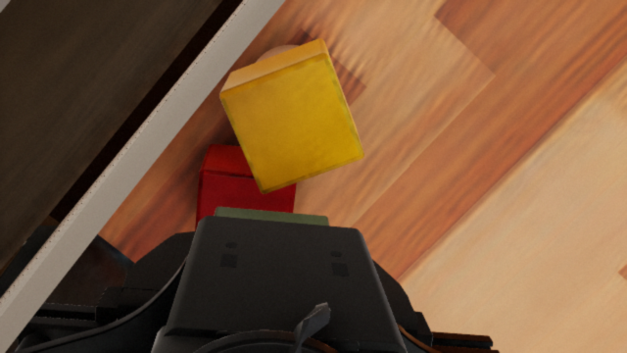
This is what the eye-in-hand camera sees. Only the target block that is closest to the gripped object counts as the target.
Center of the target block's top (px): (244, 219)
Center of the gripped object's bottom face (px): (267, 261)
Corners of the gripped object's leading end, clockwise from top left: (215, 205), (328, 215), (316, 313), (208, 305)
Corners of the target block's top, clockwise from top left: (198, 169), (297, 179), (287, 265), (192, 257)
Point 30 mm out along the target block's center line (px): (237, 262)
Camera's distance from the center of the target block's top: 21.1 cm
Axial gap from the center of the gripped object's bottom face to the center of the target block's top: 33.4 mm
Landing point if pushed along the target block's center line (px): (270, 213)

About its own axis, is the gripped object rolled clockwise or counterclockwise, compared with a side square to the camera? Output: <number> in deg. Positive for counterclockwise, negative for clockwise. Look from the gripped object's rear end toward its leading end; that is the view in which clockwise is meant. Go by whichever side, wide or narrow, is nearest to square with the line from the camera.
-3

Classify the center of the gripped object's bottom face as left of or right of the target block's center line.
Right

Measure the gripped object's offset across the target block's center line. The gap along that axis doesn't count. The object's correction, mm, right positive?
-7.9 mm

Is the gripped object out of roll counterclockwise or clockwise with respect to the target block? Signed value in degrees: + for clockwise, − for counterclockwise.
0

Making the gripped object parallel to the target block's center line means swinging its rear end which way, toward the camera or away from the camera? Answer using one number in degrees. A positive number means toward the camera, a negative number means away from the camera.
0

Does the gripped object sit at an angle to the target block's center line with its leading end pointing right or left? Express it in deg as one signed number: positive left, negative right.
0

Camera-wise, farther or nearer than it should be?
Nearer

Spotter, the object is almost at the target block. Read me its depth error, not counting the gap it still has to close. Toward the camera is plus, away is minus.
+2.8 mm
